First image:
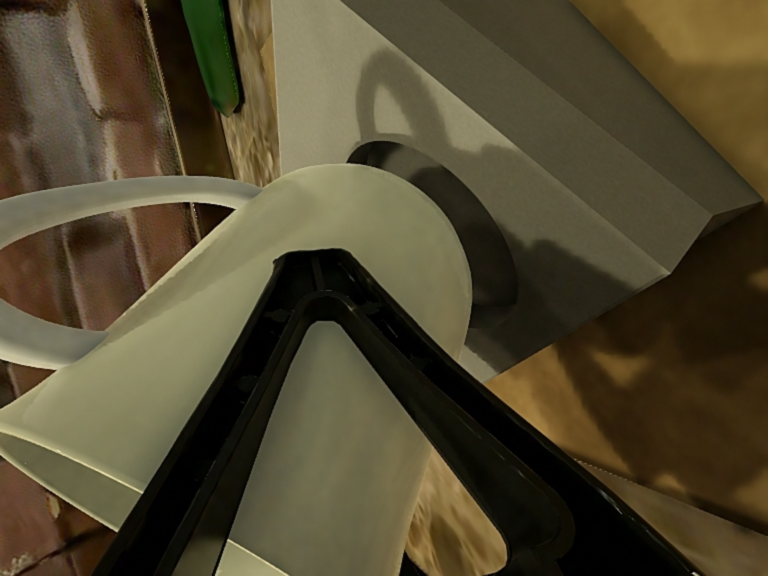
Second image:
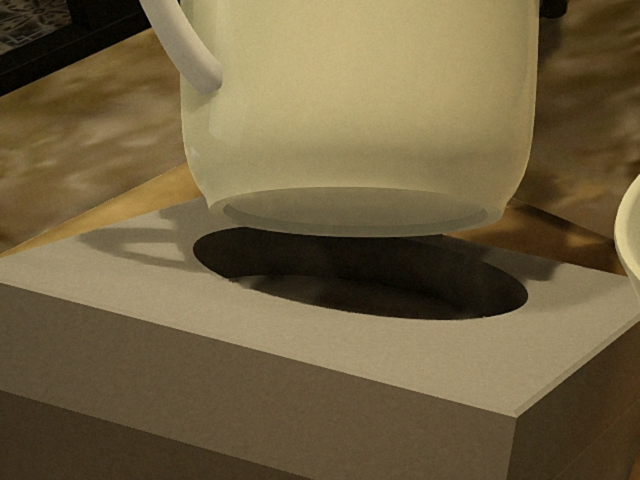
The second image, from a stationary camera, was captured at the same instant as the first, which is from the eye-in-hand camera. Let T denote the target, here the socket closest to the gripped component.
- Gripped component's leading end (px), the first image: (370, 249)
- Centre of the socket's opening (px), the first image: (421, 243)
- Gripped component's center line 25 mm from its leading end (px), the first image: (338, 301)
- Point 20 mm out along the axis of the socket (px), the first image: (380, 279)
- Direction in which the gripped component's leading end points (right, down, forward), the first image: [0.37, -0.68, 0.64]
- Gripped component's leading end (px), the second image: (355, 213)
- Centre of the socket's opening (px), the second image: (360, 269)
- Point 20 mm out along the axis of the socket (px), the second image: (373, 182)
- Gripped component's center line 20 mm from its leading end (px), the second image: (357, 124)
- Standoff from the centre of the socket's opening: 14.5 mm
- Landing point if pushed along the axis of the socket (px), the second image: (346, 277)
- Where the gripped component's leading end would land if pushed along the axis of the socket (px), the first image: (399, 225)
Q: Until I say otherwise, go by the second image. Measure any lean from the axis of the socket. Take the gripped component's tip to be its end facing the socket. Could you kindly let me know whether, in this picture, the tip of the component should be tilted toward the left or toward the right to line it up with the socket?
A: The tip should be tilted toward the left.
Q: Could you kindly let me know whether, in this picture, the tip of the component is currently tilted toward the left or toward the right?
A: The tip is tilted toward the right.
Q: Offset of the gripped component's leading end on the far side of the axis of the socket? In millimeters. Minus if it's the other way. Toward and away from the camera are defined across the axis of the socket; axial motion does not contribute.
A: -9.6
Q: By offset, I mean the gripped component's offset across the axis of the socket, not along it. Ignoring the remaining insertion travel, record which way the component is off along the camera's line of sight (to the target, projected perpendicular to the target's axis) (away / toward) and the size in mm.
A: Toward, 9.6 mm
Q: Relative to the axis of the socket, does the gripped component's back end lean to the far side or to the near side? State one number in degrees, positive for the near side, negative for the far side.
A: -22
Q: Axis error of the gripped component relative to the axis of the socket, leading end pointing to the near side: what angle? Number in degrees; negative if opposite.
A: 22
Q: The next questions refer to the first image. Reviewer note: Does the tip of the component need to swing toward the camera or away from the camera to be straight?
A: The tip needs to swing 19° toward the camera.
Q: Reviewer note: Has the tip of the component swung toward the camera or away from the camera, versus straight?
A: The tip has swung 19° away from the camera.
